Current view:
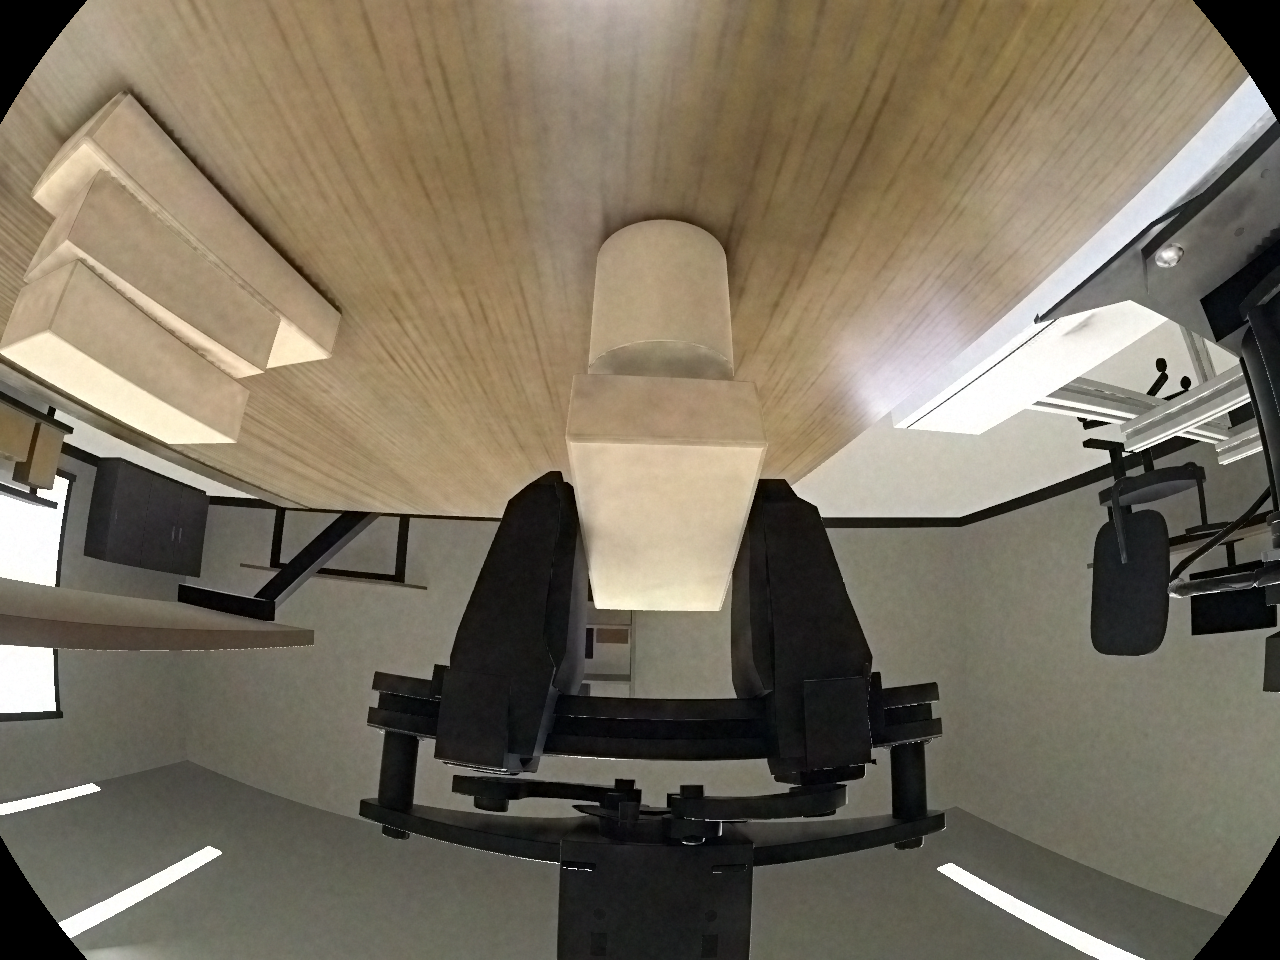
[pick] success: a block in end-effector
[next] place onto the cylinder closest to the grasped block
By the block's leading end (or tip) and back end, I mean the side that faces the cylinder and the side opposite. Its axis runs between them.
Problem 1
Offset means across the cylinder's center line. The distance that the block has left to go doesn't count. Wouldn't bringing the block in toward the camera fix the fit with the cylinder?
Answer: Yes
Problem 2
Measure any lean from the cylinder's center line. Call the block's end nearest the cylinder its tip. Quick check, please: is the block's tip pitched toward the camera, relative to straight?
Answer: No
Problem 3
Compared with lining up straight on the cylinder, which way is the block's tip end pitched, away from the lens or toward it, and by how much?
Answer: Away from the lens, 23°
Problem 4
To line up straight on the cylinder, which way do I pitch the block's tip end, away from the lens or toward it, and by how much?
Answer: Toward the lens, 23°
